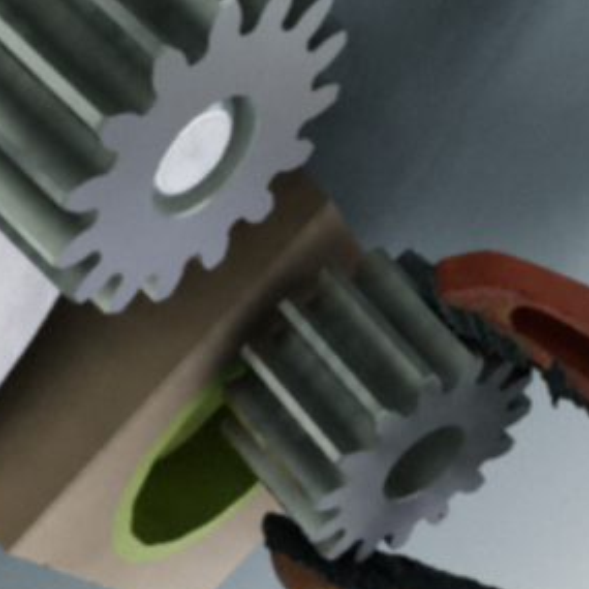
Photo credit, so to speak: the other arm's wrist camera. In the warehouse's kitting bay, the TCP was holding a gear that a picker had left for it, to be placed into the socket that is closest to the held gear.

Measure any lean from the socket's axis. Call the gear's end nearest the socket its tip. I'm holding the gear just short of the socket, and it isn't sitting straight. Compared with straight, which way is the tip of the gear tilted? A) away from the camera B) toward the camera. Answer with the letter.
A
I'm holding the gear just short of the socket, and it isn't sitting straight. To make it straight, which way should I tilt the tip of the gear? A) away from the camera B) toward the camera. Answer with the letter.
B
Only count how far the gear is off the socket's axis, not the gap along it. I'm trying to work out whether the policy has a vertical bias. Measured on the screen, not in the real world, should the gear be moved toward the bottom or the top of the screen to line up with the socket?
Bottom
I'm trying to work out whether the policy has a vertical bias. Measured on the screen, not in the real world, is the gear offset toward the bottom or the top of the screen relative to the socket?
Top
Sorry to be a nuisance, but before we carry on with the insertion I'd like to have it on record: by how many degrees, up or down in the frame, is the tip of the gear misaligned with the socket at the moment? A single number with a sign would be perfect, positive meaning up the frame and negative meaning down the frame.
+4.8°
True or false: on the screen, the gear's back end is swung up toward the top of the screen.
False
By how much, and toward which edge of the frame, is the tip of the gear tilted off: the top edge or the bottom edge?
4.8° toward the top edge
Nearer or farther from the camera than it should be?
nearer
